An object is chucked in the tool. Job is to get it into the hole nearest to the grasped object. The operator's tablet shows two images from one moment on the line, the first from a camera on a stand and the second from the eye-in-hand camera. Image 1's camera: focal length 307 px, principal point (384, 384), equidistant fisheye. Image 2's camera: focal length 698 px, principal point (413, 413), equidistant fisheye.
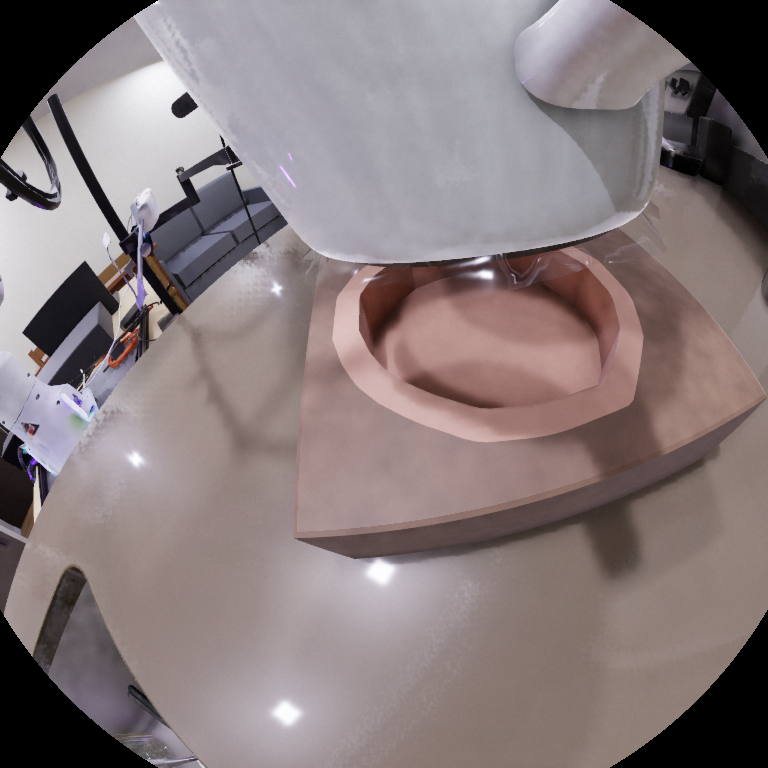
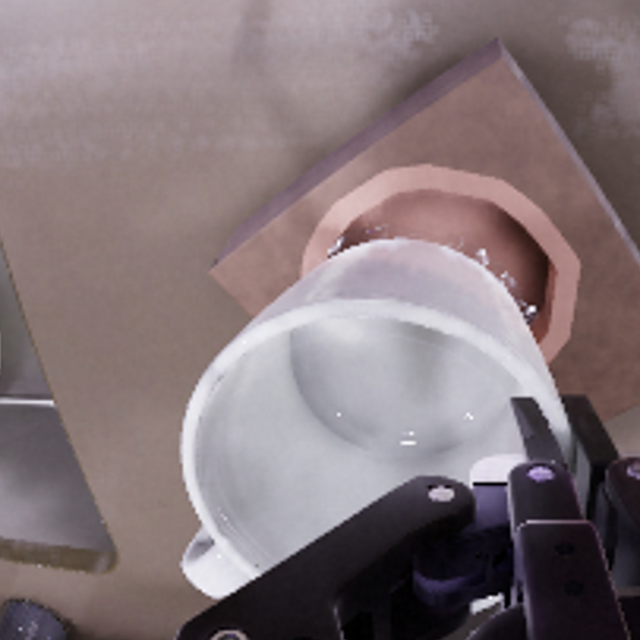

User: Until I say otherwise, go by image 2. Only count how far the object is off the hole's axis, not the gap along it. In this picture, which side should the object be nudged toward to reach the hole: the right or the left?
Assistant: It should be nudged toward the right.

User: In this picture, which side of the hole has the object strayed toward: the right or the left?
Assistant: It has strayed toward the left.

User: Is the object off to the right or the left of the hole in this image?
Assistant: The left

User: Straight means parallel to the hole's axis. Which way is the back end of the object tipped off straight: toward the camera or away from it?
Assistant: The back end is tipped toward the camera.

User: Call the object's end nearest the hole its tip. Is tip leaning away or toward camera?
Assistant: away
